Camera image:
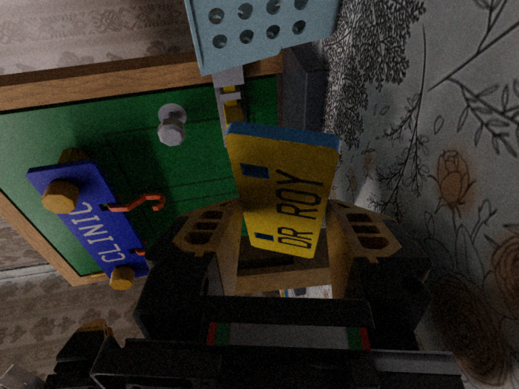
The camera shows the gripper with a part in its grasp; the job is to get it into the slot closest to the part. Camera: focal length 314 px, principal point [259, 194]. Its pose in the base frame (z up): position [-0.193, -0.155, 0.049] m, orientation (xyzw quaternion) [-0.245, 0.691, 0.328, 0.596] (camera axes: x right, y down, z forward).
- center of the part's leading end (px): [282, 248]
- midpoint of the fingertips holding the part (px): [282, 205]
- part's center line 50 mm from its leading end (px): [282, 218]
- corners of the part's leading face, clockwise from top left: [255, 238], [312, 249], [310, 259], [253, 246]
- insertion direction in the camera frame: [0.05, 0.66, 0.75]
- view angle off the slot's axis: 30 degrees
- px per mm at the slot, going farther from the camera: 1.1
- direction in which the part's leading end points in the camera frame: [0.07, 0.50, 0.86]
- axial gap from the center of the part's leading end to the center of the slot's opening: 0.0241 m
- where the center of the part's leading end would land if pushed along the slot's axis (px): [282, 264]
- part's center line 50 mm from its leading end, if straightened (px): [282, 203]

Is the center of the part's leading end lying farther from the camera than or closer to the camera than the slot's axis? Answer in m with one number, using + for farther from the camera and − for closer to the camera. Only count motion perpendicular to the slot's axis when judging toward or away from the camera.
-0.0023

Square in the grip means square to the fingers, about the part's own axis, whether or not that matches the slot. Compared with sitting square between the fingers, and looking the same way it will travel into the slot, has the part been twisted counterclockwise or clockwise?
clockwise

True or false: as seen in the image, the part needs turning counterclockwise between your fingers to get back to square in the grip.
True

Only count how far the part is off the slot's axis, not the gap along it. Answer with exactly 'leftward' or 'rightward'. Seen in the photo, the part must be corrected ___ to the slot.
leftward

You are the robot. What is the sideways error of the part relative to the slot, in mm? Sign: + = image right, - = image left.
+14.2 mm

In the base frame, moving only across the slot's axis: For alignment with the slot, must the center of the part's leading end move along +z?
yes

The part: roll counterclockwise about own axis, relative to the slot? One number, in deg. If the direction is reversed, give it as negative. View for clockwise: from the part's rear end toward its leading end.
-19

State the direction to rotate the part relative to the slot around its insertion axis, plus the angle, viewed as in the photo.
counterclockwise, 19°

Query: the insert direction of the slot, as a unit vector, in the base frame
[0.00, 1.00, 0.00]

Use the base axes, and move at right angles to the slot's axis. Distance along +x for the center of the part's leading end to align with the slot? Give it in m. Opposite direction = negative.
0.0046

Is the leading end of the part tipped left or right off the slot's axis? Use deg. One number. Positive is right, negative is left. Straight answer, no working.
1

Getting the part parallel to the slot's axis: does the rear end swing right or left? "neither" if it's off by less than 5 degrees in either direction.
neither

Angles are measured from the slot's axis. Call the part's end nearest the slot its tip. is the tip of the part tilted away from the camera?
yes

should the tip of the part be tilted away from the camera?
no
